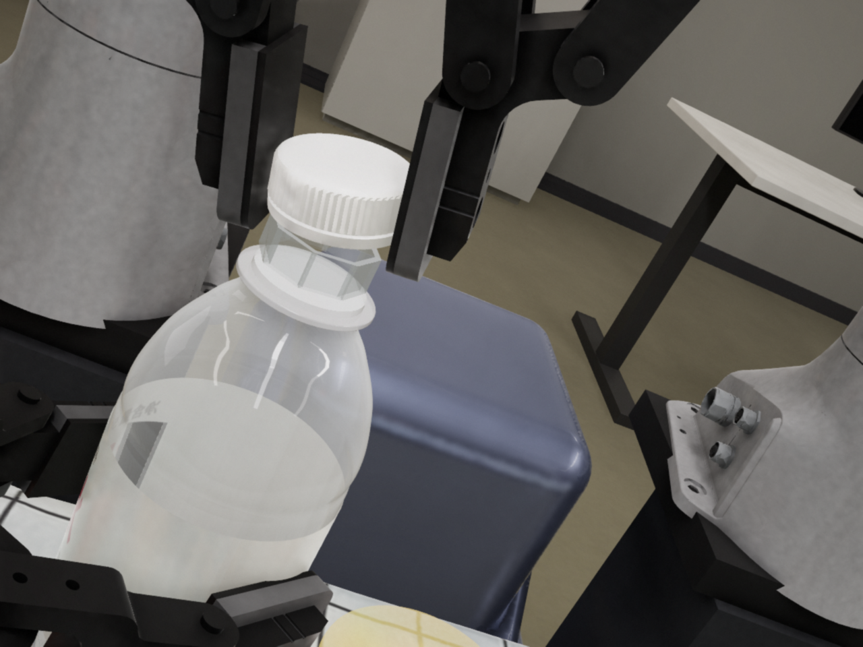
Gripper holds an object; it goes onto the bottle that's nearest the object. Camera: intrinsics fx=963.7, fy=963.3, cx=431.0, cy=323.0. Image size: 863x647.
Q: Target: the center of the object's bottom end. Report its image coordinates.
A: [337, 215]
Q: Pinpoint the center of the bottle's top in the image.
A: [326, 233]
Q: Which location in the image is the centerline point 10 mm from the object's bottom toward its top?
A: [346, 170]
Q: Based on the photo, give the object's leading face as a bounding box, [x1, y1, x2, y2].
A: [266, 183, 407, 250]
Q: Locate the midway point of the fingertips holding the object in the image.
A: [336, 206]
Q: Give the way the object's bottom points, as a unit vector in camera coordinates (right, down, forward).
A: [-0.22, 0.83, 0.51]
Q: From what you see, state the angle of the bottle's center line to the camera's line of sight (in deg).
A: 68.7 deg
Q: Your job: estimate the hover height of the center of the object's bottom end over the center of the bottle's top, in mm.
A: 3.8 mm
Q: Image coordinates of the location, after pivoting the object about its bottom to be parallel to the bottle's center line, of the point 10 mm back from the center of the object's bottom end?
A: [357, 172]
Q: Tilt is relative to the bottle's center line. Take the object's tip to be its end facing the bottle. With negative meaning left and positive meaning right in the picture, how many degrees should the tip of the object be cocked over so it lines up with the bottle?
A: -11.9°
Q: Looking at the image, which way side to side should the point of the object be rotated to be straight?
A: Left
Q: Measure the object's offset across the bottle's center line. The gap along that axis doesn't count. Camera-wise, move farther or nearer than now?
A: Nearer
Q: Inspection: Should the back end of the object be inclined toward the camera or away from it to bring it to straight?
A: The back end should be inclined 6.3° away from the camera.
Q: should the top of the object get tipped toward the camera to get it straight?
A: no
